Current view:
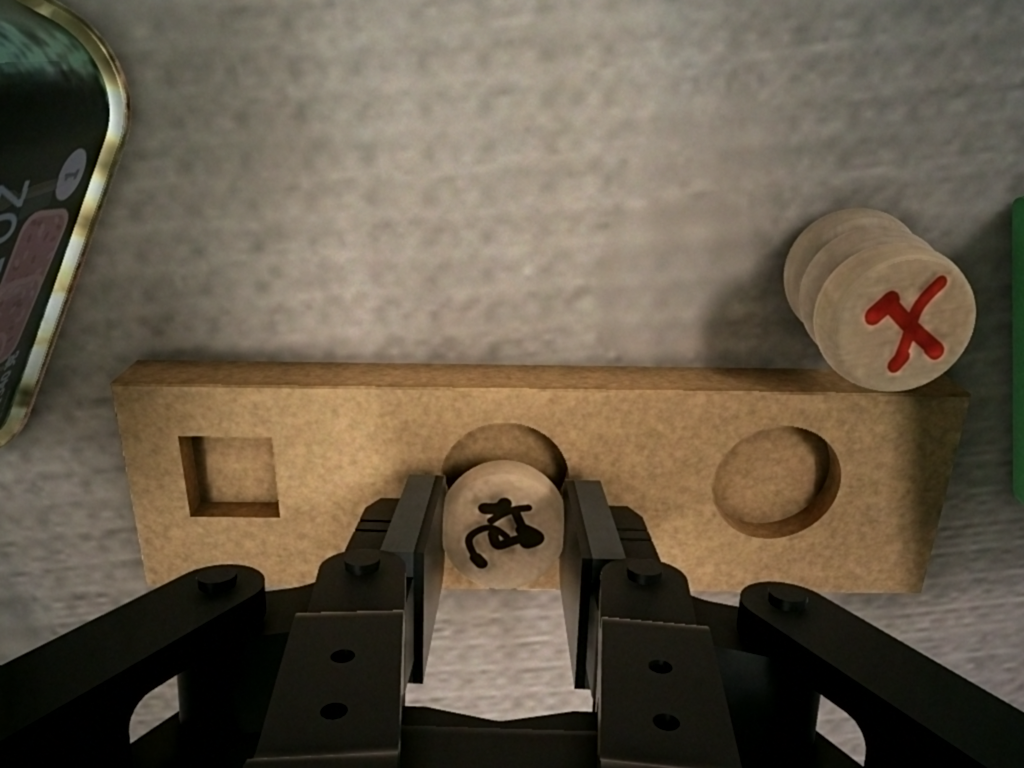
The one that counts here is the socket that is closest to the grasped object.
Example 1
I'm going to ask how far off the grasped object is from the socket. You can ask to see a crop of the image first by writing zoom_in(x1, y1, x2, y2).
zoom_in(330, 360, 620, 650)
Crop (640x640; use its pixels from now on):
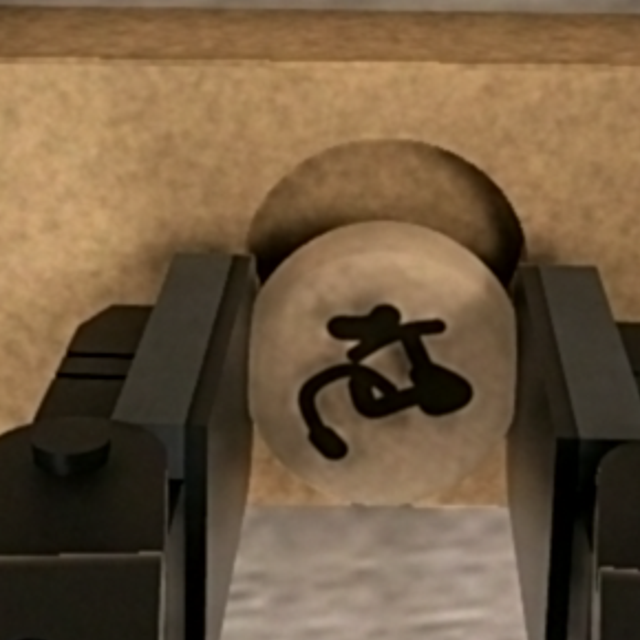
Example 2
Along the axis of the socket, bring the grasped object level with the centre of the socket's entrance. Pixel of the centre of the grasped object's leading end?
[382, 330]
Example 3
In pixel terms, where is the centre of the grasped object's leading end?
[382, 339]
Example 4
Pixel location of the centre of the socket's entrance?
[385, 267]
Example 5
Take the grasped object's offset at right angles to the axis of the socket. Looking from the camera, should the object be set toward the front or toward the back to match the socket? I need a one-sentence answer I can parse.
It should be set toward the front.
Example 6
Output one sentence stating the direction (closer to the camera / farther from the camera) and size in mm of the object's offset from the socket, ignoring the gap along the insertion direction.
The object is 6.6 mm farther from the camera.
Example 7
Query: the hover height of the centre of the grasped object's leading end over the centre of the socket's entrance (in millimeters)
1.7 mm
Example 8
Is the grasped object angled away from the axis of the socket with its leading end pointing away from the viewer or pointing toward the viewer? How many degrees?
Away, 9°
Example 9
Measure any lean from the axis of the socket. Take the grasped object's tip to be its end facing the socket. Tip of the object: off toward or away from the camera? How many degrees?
Away, 9°
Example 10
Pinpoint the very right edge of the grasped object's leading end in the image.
[513, 339]
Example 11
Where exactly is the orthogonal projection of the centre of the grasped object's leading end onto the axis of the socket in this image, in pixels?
[385, 276]
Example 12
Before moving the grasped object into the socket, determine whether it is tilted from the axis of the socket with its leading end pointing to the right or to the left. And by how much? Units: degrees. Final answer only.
0°
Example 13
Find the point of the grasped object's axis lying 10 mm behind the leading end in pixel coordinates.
[382, 385]
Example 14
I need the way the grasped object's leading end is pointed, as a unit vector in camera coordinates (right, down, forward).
[0.00, -0.24, 0.97]
